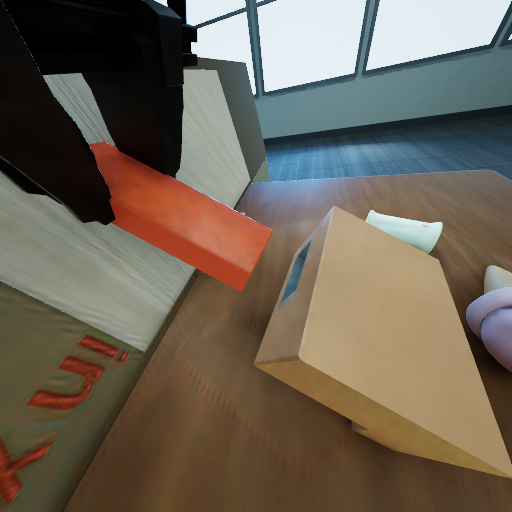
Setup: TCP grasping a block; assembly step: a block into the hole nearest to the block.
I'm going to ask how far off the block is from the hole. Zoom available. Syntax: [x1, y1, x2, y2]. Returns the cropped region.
[100, 130, 400, 430]
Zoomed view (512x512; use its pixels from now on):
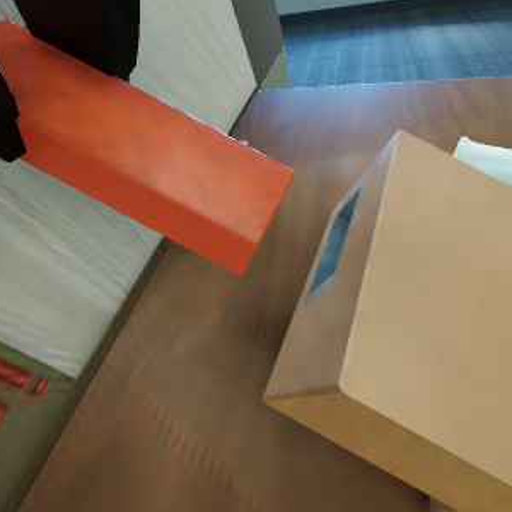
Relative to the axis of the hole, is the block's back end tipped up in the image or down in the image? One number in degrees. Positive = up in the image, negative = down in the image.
0
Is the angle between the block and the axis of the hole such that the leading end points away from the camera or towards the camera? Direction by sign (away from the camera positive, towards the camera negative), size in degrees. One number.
1
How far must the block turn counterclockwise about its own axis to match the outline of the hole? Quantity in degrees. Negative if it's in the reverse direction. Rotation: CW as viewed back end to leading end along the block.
-7
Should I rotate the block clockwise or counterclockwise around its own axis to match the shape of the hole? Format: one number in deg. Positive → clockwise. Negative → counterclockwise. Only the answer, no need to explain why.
7
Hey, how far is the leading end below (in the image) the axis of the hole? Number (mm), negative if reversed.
4
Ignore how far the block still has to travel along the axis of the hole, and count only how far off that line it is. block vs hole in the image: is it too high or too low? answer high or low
low
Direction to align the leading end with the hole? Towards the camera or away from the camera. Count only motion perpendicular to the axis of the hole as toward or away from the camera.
away
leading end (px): x=270, y=220
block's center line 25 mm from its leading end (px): x=181, y=173
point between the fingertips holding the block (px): x=36, y=99
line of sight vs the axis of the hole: 78°
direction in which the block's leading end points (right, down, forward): [0.88, 0.47, -0.01]
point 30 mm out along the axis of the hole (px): x=237, y=185
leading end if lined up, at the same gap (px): x=278, y=207
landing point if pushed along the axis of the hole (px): x=333, y=254
